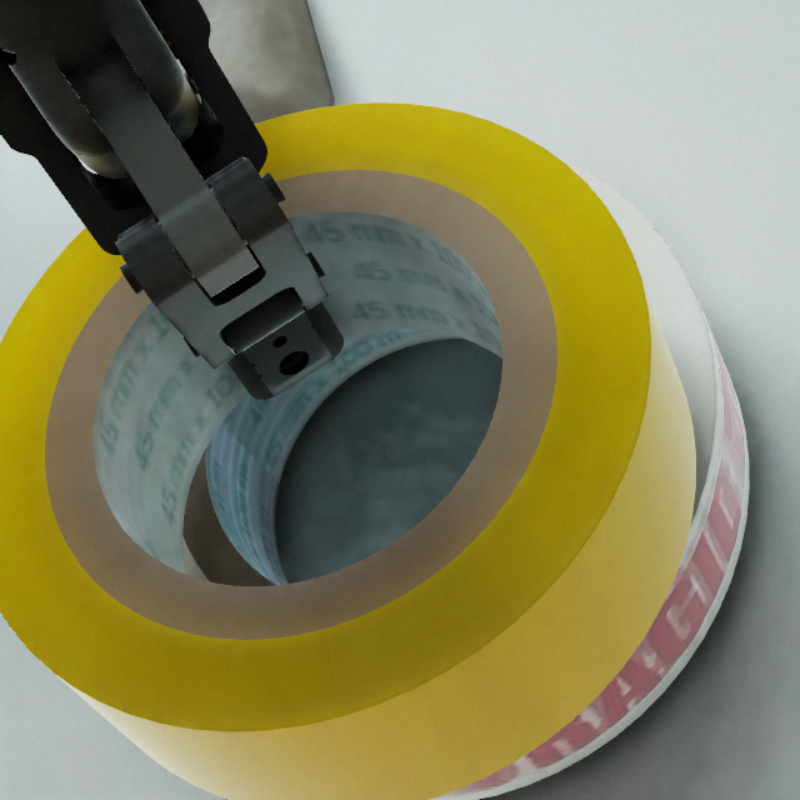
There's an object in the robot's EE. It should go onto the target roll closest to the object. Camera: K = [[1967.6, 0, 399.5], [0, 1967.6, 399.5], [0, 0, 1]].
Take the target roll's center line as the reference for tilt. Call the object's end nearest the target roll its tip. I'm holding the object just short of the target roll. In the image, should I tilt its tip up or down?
Up
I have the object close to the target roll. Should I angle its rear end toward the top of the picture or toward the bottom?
Bottom
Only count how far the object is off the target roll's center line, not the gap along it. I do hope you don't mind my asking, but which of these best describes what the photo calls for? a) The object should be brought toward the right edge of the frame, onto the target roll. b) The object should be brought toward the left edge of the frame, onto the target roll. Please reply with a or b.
b
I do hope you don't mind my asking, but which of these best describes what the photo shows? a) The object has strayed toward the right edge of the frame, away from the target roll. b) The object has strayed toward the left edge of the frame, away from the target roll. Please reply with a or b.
a
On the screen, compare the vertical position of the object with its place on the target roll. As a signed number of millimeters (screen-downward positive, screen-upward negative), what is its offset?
+22.4 mm
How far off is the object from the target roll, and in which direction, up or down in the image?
22.4 mm down
